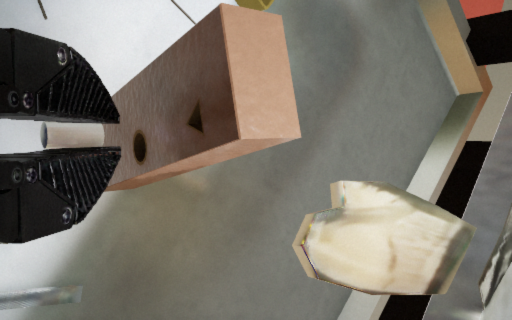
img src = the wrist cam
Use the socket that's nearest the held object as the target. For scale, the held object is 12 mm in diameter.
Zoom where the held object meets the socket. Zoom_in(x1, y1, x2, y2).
zoom_in(10, 30, 170, 190)
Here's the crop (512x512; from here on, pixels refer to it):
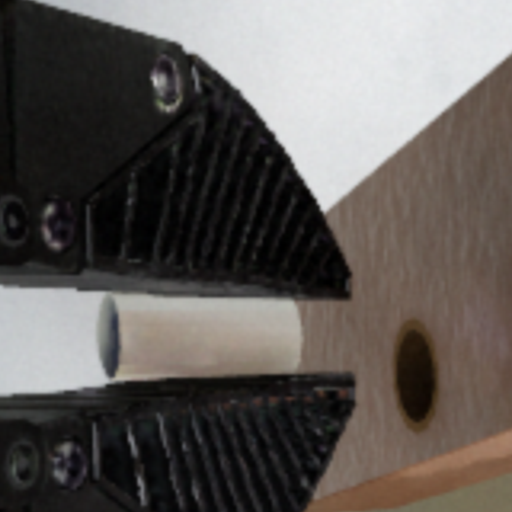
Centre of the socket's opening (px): [414, 375]
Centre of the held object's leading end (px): [290, 336]
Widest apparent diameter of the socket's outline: 93 px
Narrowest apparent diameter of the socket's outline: 37 px
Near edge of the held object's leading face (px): [305, 335]
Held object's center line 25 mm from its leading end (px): [106, 336]

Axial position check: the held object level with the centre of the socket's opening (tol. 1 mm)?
No
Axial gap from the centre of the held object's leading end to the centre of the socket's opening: 18 mm
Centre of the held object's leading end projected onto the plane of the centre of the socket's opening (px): [408, 333]
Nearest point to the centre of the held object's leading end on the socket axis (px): [296, 380]

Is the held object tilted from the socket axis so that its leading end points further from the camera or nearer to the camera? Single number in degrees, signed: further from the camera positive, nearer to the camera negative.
1

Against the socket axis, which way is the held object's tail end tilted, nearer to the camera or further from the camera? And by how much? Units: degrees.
Nearer, 1°

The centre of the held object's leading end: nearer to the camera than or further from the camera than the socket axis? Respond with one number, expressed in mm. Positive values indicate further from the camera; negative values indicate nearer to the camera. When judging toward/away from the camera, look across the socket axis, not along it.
2

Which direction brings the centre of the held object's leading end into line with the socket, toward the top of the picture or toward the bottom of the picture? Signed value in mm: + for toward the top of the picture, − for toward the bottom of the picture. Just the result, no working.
-7

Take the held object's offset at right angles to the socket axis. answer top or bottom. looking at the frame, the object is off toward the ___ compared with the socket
top
